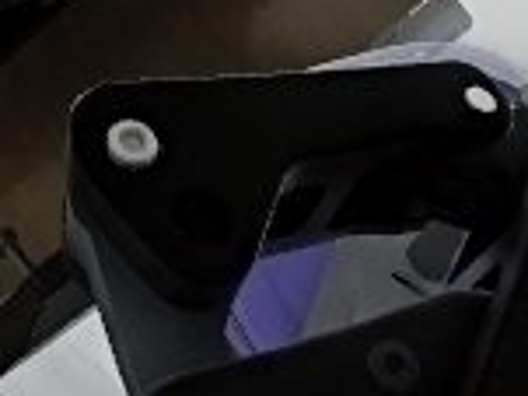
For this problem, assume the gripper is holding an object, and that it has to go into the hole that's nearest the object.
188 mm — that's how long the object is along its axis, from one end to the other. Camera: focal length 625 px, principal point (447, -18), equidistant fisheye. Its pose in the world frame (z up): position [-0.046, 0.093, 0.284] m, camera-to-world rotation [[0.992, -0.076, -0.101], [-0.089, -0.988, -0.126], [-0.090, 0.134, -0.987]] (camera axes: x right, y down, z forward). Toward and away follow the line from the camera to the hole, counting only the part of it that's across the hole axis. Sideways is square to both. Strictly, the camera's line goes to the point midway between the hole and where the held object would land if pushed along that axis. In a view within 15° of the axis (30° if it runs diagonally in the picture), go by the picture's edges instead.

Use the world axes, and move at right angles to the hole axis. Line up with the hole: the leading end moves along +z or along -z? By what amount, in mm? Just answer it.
+z, 4.0 mm

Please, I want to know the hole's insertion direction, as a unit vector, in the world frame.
[-0.69, -0.72, 0.00]

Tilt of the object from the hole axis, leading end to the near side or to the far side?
far side

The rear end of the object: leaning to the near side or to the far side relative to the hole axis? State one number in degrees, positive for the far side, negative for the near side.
-22

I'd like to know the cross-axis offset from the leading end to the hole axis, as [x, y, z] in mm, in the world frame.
[1.1, -1.1, 4.0]

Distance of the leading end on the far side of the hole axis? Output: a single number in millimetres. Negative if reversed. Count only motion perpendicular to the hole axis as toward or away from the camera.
3.3

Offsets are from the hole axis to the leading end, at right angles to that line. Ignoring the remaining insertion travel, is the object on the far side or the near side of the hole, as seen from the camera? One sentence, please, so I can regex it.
It is on the far side.

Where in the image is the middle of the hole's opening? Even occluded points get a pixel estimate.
(421, 293)

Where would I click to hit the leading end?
(425, 276)

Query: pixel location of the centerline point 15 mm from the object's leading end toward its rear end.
(448, 255)

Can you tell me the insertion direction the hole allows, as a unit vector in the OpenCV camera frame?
[-0.62, 0.77, 0.16]

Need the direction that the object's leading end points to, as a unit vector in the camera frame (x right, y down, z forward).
[-0.46, 0.73, 0.50]

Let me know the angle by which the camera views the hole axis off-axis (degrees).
58 degrees

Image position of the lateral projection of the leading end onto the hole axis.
(428, 286)

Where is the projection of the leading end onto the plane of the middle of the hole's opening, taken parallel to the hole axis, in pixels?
(419, 282)
